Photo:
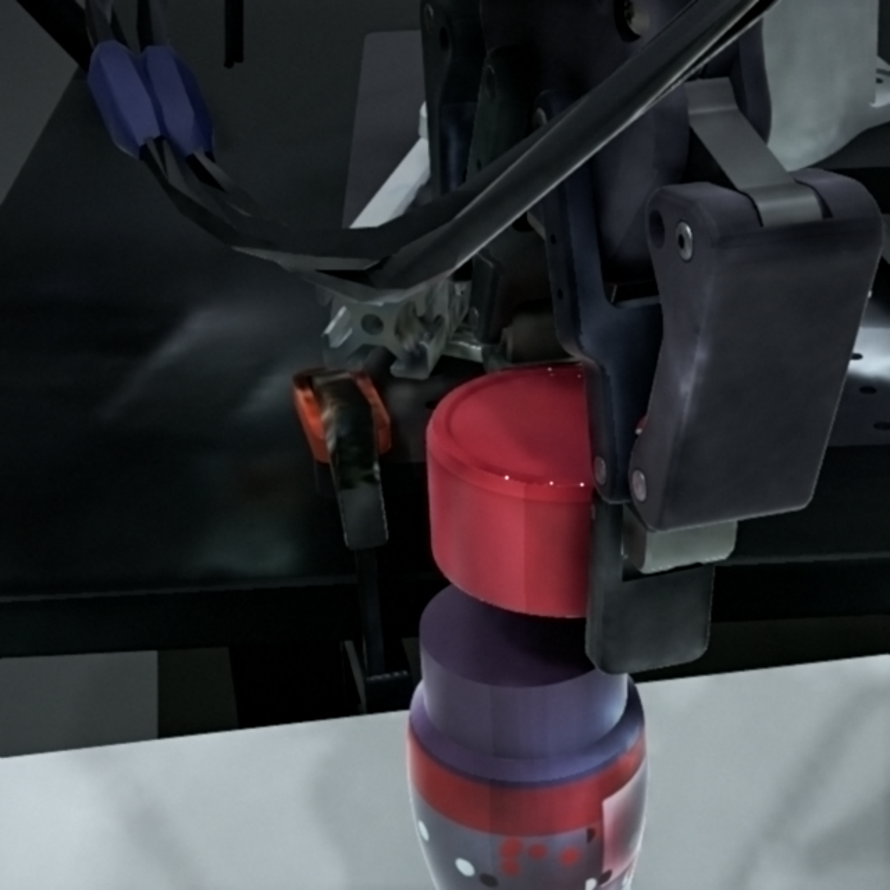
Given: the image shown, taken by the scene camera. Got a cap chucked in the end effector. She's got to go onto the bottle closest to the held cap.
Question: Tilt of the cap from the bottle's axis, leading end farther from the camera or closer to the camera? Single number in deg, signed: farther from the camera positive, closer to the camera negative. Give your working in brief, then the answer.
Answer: If it were straight, the cap would be seen about 56° from end-on
It's seen about 59° from end-on
Its upper end leans 59 - 56 = 3° farther from the camera, so its leading end points closer to the camera
Answer: -3

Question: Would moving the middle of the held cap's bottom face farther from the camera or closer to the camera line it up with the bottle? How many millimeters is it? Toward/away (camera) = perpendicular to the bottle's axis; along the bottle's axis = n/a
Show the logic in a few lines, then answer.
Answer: Leading end at (565, 545), bottle at (522, 623)
Gap along the axis ≈ 23.1 mm
Pushed straight on, it lands at (567, 641)
Its miss has a component of 19.3 px closer to the camera
Scale that way ≈ 3.01 px/mm
Offset = 19.3 / 3.01 = 6.4 mm
Answer: Farther, 6.4 mm

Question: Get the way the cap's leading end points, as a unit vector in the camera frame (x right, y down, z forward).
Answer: [0.03, 0.88, 0.47]

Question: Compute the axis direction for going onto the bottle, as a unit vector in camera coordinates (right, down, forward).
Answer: [0.05, 0.86, 0.51]

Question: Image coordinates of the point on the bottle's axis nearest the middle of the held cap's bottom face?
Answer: (518, 528)
